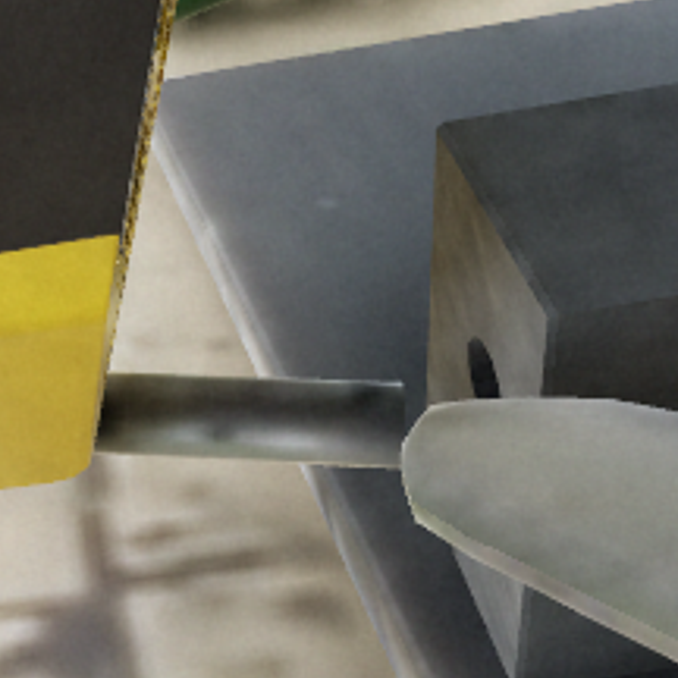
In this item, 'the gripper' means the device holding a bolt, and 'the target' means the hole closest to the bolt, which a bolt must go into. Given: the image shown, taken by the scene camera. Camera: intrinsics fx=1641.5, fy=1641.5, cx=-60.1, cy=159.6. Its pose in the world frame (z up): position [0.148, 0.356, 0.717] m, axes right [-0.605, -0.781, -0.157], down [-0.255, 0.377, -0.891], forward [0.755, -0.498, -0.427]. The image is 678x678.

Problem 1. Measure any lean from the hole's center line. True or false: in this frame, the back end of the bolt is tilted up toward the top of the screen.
True
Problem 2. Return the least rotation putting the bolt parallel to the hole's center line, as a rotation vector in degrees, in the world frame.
[-4, 3, 14]
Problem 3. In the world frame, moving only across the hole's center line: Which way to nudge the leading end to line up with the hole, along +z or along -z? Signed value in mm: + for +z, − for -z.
2.6
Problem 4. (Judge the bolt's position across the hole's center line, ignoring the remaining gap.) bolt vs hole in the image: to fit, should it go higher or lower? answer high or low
high
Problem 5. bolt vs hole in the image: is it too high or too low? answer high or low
low
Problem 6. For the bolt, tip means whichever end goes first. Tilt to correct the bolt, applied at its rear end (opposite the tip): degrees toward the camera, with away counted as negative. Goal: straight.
9°
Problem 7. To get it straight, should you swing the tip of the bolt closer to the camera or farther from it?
farther
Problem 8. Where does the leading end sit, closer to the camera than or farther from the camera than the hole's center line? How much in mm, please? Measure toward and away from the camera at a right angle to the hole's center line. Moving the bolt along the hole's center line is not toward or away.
1.7 mm farther
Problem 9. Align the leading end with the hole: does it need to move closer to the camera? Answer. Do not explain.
Yes
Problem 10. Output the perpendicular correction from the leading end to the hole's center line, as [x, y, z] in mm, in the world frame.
[-0.2, 0.1, 2.6]
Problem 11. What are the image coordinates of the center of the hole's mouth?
[484, 382]
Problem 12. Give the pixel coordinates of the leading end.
[402, 425]
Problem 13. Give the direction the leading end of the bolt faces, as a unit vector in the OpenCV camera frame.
[0.98, 0.01, -0.20]
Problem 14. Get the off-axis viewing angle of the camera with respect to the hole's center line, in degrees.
74
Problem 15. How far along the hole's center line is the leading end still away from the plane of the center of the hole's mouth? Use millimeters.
6.0 mm
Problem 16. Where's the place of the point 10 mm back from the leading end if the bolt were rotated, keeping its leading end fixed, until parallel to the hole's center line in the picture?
[264, 448]
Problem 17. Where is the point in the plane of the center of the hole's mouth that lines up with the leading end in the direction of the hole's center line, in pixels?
[484, 411]
